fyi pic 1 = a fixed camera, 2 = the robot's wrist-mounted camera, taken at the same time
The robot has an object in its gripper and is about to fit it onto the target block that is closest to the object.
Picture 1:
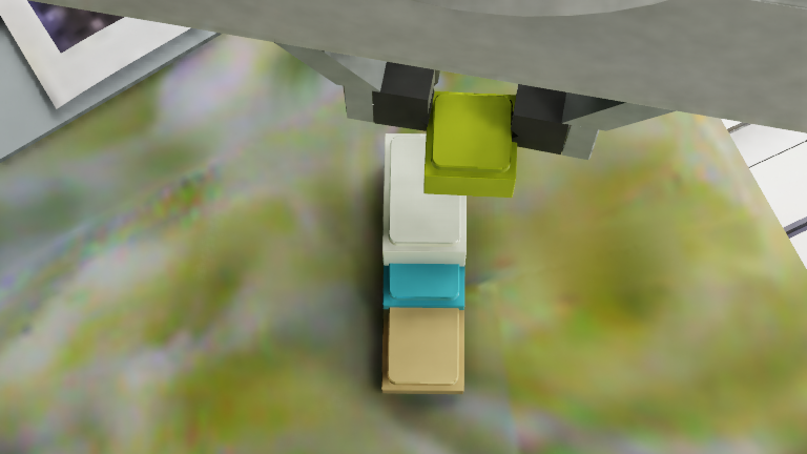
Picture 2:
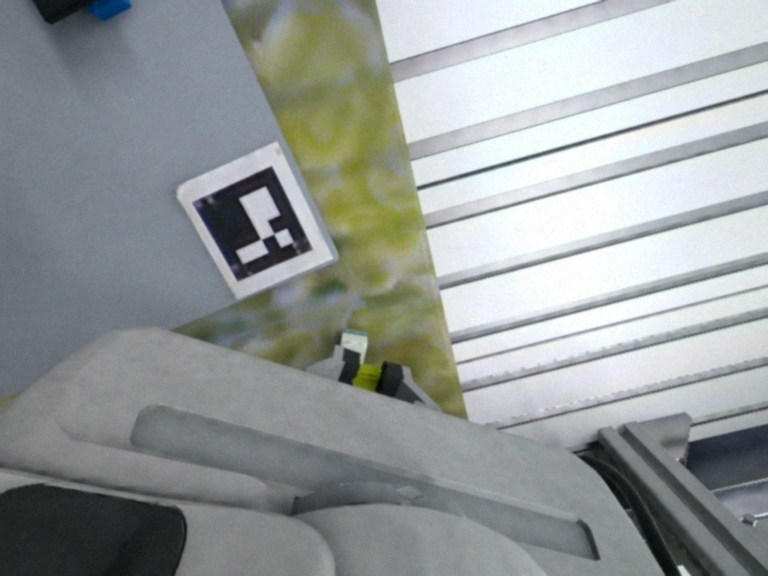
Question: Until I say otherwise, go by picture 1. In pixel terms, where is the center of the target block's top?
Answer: (425, 188)
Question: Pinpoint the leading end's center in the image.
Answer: (469, 154)
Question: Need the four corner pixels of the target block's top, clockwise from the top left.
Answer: (389, 134), (461, 135), (461, 244), (387, 243)
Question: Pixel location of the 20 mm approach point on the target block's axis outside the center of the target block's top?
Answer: (425, 151)
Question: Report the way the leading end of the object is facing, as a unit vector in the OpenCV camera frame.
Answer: [0.00, 0.31, 0.95]
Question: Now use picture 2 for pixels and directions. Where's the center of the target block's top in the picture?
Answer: (350, 360)
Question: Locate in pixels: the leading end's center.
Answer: (363, 376)
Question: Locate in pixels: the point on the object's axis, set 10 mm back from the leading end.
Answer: (363, 386)
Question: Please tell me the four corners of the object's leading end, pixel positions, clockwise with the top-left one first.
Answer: (352, 361), (380, 366), (373, 390), (347, 385)
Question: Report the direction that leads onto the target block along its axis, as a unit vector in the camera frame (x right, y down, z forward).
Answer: [-0.04, -0.33, 0.94]
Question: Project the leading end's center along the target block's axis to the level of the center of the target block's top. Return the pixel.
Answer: (363, 361)
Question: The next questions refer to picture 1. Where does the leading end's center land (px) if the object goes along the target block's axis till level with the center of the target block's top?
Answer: (466, 184)
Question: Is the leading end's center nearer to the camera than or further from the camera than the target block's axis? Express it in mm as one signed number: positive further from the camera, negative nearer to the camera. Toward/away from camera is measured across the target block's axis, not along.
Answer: +1.2
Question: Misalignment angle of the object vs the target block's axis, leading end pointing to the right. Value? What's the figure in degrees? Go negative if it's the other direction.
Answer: 0
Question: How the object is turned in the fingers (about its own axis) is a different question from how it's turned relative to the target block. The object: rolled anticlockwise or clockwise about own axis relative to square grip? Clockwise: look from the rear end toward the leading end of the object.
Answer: anticlockwise
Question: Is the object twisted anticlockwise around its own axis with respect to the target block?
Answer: no
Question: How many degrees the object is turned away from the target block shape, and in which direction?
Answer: 2° clockwise
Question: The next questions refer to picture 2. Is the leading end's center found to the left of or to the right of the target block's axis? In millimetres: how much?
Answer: right, 7.9 mm
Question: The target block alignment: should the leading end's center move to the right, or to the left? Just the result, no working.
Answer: left
